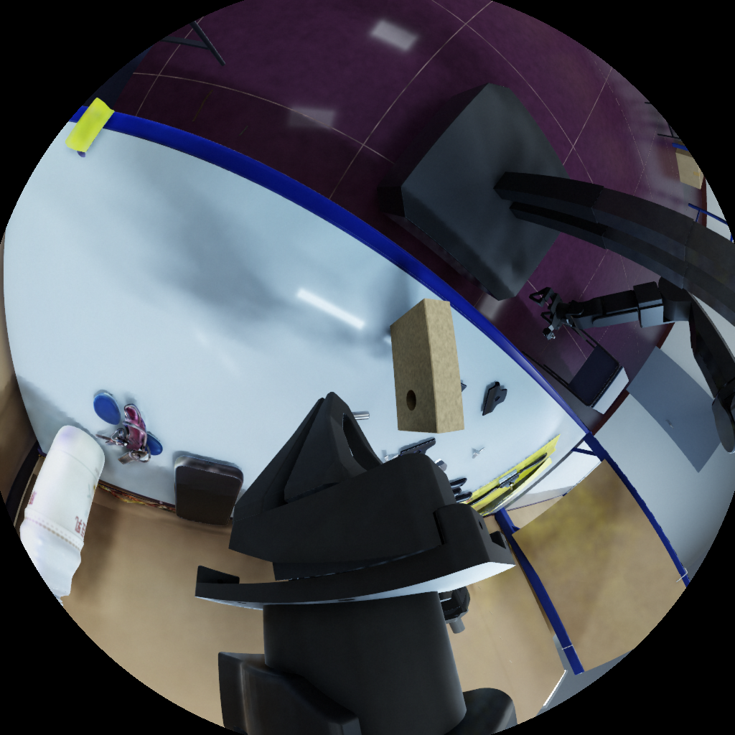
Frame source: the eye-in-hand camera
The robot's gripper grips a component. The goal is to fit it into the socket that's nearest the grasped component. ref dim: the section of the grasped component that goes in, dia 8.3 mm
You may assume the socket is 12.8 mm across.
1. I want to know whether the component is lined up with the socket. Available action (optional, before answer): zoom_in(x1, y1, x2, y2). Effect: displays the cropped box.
zoom_in(350, 360, 460, 470)
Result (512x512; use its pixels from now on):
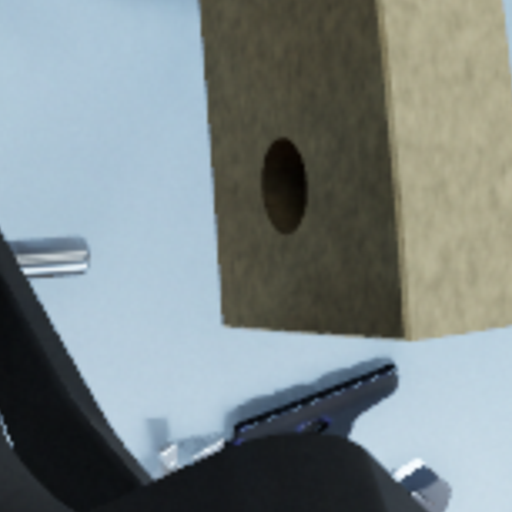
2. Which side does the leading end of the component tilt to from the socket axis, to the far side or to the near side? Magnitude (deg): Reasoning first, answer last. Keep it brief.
Leading end at x=86, y=254
10 mm back along its center line: x=6, y=260
If it were straight, that would be at x=7, y=259
The difference has a component of 1.1 px to the far side
At about 2.16 px/mm, that's 1.1 / 2.16 = 0.5 mm
Its tail end leans asin(0.5 / 10) = 3° that way, so its leading end points to the near side
Answer: 3 deg to the near side
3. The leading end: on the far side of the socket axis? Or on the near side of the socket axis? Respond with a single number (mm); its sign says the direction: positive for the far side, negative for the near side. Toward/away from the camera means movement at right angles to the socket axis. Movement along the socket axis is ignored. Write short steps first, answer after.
Leading end at x=86, y=254, socket at x=283, y=186
Gap along the axis ≈ 28.2 mm
Pushed straight in, it lands at x=289, y=239
Its miss has a component of 2.2 px to the near side
Scale that way ≈ 3.55 px/mm
Offset = 2.2 / 3.55 = 0.6 mm
Answer: -0.6
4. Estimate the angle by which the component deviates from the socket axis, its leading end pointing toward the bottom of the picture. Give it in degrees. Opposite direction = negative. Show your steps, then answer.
Leading end at x=86, y=254
10 mm back along its center line: x=6, y=260
If it were straight, that would be at x=7, y=259
The difference has a component of 0.8 px toward the bottom of the picture
At about 8.25 px/mm, that's 0.8 / 8.25 = 0.1 mm
Its tail end leans asin(0.1 / 10) = 1° that way, so its leading end points toward the top of the picture
Answer: -1
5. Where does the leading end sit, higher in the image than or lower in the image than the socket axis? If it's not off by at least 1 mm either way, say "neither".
Lower
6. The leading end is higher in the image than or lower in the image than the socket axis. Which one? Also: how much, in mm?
7.1 mm lower
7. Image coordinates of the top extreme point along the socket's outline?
x=280, y=138
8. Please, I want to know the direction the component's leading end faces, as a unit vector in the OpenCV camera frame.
[0.96, -0.02, 0.27]
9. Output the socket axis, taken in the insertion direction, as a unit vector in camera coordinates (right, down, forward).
[0.95, 0.00, 0.32]
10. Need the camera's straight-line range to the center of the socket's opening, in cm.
16.5 cm
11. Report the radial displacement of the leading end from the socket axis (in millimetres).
7.1
